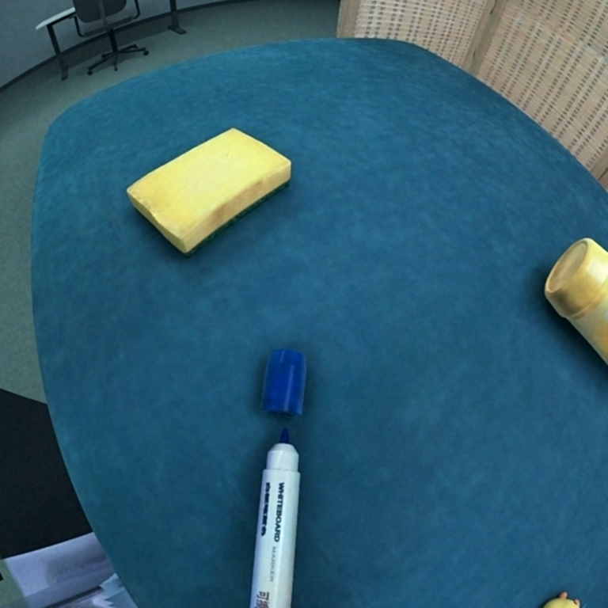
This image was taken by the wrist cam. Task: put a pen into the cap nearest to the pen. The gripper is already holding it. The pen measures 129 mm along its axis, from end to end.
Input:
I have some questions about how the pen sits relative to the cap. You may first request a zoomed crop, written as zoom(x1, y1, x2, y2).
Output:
zoom(250, 380, 350, 480)
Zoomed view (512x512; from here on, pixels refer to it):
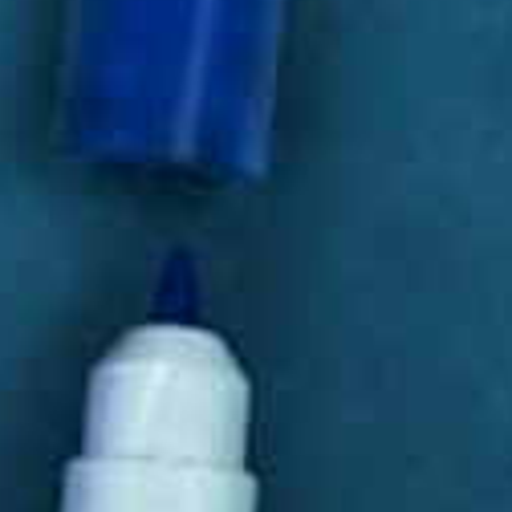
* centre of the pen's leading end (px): (181, 250)
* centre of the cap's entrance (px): (157, 171)
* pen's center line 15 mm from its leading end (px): (166, 414)
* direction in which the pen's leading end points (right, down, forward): [0.06, -0.76, 0.65]
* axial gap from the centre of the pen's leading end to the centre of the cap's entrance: 7.1 mm
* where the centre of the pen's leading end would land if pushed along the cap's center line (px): (190, 171)
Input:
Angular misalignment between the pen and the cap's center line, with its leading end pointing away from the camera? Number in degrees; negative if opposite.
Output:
14.9
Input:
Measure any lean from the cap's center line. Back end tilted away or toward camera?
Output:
toward
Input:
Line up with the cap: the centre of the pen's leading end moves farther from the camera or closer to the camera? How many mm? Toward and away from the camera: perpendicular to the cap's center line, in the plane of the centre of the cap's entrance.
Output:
Unclear from this view: somewhere between 11.0 mm closer and 8.0 mm farther. A closer look or another angle would help.
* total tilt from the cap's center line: 15.0°
